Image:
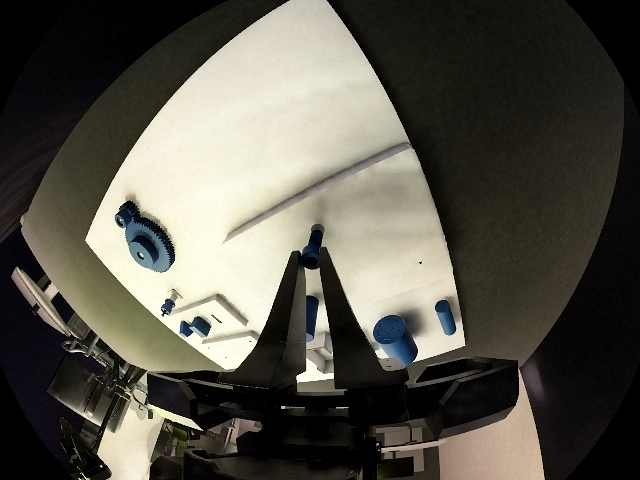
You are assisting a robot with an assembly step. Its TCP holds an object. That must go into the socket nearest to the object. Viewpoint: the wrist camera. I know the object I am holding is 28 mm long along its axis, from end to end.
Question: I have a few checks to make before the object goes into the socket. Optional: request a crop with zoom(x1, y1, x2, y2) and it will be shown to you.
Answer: zoom(270, 190, 370, 290)
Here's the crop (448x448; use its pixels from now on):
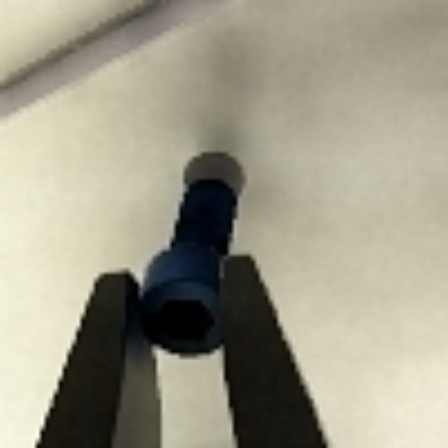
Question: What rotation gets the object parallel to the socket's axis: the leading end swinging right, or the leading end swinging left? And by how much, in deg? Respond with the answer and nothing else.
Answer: 1 deg left
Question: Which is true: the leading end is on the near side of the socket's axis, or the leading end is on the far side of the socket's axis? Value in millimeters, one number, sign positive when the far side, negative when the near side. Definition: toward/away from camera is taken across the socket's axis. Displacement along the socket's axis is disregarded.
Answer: 3.4
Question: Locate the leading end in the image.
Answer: (210, 200)
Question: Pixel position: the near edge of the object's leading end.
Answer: (214, 177)
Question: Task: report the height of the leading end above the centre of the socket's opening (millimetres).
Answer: 0.7
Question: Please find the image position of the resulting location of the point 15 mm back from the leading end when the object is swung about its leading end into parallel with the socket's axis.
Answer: (198, 261)
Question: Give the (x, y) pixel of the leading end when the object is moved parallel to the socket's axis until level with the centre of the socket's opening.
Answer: (210, 197)
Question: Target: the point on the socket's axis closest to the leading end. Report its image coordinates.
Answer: (214, 181)
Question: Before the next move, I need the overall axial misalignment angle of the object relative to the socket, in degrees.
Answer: 2
